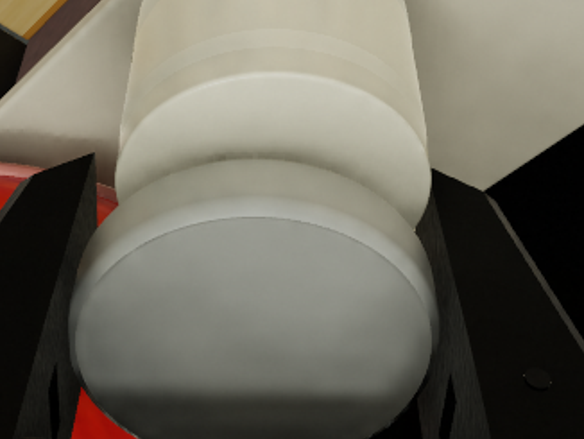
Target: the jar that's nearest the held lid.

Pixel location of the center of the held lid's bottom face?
[255, 297]
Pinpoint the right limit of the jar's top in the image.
[432, 193]
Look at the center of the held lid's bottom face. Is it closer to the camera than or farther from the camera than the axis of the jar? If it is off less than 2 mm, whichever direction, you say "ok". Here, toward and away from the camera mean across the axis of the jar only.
farther
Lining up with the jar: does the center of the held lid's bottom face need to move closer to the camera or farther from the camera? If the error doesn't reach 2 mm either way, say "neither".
closer
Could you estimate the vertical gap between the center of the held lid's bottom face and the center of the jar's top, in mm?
6
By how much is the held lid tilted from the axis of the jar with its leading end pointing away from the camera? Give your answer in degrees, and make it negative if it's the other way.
8
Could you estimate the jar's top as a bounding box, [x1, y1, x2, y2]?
[117, 76, 432, 290]
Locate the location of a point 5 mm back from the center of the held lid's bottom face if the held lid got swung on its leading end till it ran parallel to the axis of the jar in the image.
[255, 331]
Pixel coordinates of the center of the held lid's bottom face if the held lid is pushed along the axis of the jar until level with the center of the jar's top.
[256, 259]
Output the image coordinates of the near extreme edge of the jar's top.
[275, 73]
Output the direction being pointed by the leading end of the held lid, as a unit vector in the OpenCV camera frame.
[-0.02, -0.49, 0.87]
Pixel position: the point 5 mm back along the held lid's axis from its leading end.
[254, 327]
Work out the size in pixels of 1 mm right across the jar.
8.1
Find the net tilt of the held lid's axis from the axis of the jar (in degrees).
8
